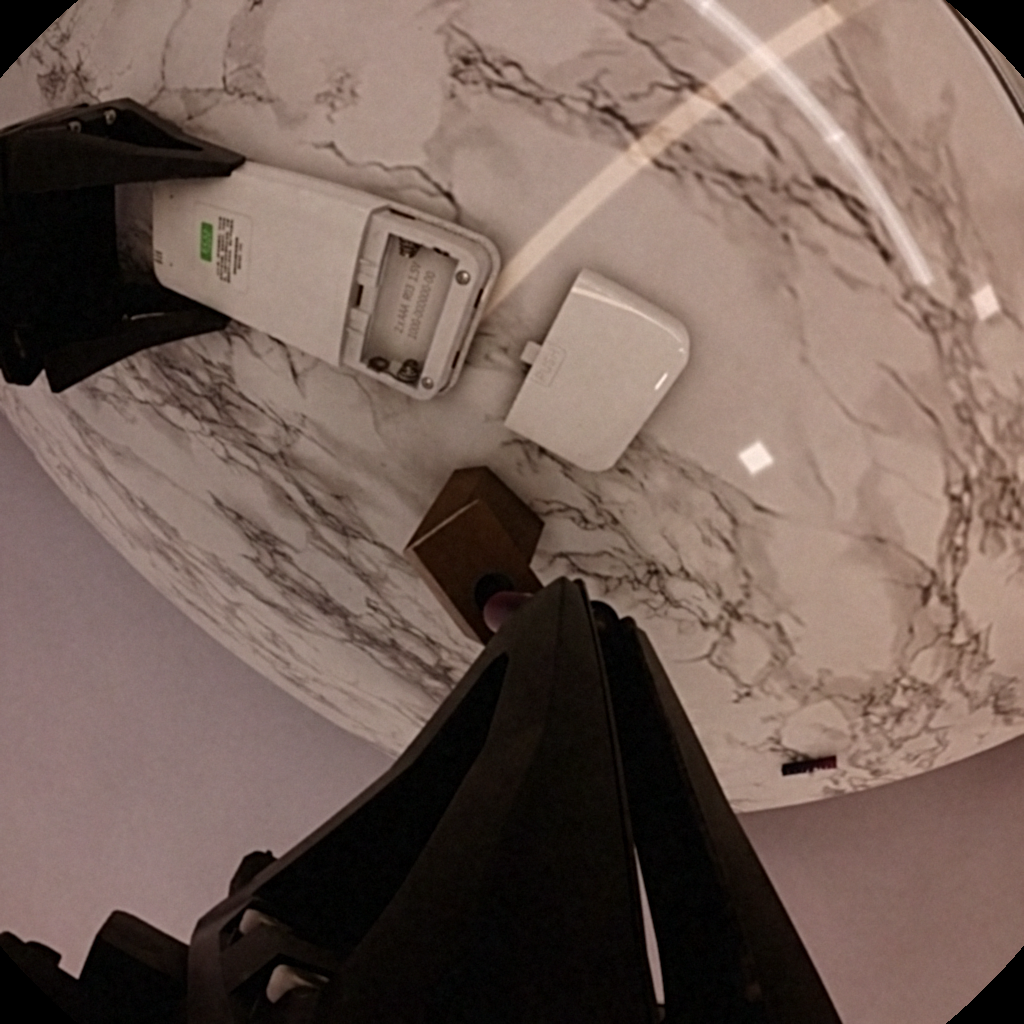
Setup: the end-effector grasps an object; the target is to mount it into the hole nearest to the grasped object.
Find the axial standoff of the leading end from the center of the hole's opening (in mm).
16.7 mm
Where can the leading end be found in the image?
(503, 612)
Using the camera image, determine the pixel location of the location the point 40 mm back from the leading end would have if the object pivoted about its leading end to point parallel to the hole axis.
(583, 630)
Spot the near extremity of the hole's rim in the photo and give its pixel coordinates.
(475, 590)
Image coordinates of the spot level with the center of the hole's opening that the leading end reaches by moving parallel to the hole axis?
(483, 607)
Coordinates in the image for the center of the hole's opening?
(495, 594)
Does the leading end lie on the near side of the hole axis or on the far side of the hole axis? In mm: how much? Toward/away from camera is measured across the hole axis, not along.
near side, 2.6 mm
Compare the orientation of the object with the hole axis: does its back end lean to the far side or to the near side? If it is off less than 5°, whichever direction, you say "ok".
ok
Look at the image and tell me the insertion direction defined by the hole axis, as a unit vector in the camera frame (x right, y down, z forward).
[-0.34, 0.13, 0.93]
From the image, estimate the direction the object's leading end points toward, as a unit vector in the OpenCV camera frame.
[-0.35, 0.12, 0.93]
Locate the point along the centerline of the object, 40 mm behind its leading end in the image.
(585, 630)
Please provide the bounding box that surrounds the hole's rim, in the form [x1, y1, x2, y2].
[474, 573, 514, 615]
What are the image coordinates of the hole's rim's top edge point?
(498, 573)
